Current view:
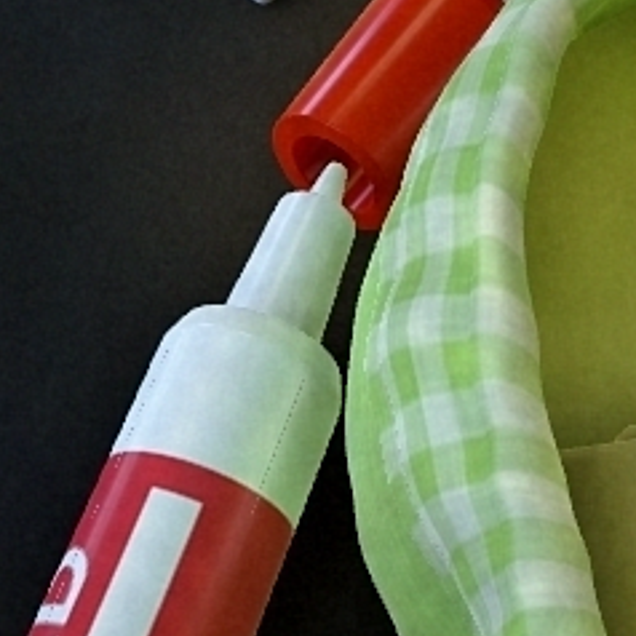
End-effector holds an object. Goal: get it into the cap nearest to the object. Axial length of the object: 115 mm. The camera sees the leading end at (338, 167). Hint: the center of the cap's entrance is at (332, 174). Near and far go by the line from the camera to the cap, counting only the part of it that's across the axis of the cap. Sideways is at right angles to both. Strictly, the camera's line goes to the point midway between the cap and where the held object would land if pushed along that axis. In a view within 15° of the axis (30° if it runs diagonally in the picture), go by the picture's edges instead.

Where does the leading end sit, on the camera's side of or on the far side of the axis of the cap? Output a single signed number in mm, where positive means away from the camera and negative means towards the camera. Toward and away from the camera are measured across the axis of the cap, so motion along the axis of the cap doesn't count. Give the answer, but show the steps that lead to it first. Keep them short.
Leading end at (338, 167), cap at (332, 174)
Gap along the axis ≈ 3.0 mm
Pushed straight in, it lands at (355, 147)
Its miss has a component of 35.3 px towards the camera
Scale that way ≈ 4.96 px/mm
Offset = 35.3 / 4.96 = 7.1 mm
Answer: -7.1
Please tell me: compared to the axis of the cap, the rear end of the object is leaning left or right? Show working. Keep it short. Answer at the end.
Leading end at (338, 167)
30 mm back along its center line: (231, 423)
If it were straight, that would be at (152, 383)
The difference has a component of 85.5 px right
At about 10.84 px/mm, that's 85.5 / 10.84 = 7.9 mm
Its rear end leans asin(7.9 / 30) = 15° that way, so its leading end points left
Answer: right
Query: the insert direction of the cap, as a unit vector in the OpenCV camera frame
[0.59, -0.74, 0.33]
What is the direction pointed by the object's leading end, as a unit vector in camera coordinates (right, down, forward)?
[0.35, -0.86, 0.37]
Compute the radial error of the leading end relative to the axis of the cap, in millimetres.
7.1
